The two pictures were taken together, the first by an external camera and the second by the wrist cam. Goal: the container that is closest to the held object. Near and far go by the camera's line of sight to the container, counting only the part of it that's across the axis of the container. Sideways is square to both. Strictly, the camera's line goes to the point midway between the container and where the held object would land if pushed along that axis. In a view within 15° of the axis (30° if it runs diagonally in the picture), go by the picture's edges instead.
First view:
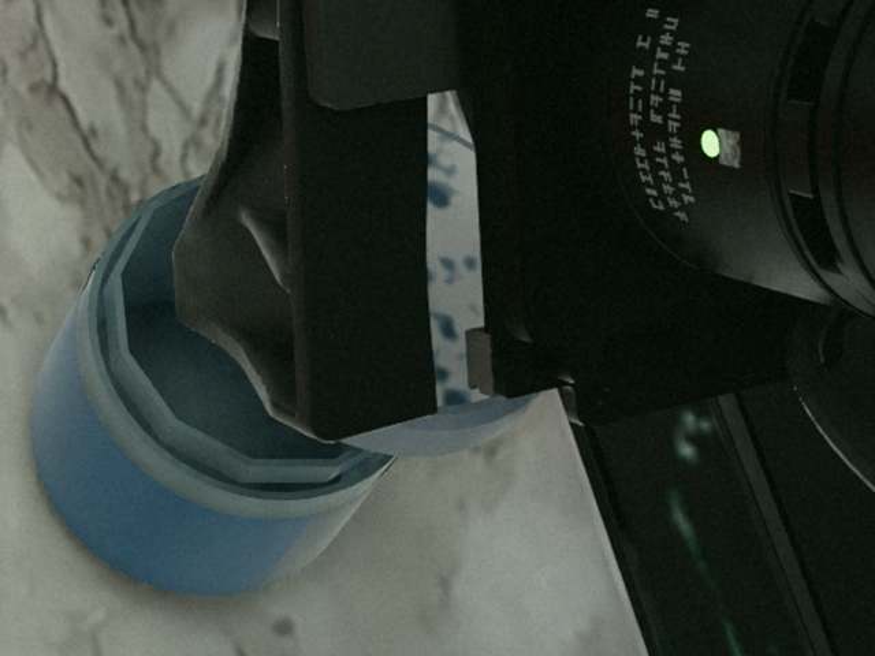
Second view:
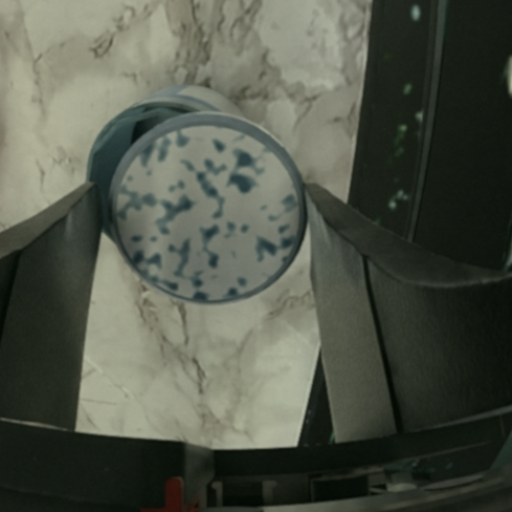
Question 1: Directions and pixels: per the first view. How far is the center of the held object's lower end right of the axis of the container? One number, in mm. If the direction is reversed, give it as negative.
13

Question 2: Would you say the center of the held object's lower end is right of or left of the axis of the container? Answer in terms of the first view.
Right

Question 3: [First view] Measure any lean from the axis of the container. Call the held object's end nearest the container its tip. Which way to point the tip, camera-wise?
Away from the camera.

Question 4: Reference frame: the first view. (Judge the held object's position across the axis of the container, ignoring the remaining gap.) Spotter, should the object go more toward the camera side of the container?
Yes

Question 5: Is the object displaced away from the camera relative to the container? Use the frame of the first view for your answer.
Yes
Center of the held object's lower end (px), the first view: (381, 292)
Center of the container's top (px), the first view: (276, 314)
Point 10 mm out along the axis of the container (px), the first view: (292, 289)
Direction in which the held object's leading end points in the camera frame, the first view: [-0.36, 0.51, 0.78]
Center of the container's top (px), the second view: (160, 194)
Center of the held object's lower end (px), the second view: (208, 207)
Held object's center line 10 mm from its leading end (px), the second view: (207, 217)
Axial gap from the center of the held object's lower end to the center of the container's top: 5 mm
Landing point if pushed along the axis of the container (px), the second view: (210, 202)
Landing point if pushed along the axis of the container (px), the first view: (373, 304)

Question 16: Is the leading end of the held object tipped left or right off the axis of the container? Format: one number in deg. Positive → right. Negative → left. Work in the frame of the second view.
-2

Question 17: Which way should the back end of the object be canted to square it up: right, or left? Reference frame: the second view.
It should be canted left.
